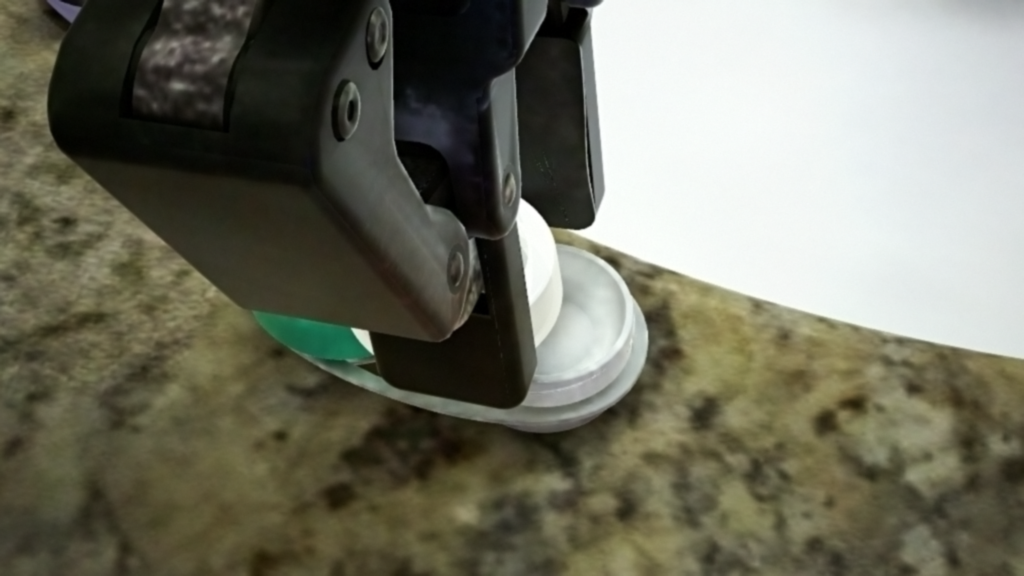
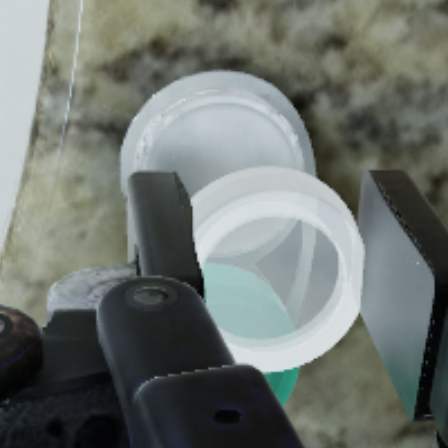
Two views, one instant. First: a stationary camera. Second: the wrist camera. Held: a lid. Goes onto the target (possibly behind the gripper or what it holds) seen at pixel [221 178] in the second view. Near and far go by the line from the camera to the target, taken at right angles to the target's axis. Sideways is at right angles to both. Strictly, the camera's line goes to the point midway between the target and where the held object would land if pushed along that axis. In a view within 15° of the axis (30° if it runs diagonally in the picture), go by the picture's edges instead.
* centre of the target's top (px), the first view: (542, 309)
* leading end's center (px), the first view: (453, 293)

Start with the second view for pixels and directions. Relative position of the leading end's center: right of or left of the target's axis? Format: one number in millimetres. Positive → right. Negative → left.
0

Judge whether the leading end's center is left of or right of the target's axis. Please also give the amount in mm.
0 mm
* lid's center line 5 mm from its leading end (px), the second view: (267, 275)
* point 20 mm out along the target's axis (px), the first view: (542, 219)
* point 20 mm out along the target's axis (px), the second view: (241, 222)

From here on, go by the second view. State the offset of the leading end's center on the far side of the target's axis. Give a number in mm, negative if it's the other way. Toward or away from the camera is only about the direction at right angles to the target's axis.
13

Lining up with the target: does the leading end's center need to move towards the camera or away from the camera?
towards

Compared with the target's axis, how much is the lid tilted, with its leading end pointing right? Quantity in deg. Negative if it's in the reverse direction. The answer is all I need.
0
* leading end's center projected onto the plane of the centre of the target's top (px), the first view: (454, 322)
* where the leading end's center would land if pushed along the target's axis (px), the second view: (255, 247)
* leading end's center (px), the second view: (262, 263)
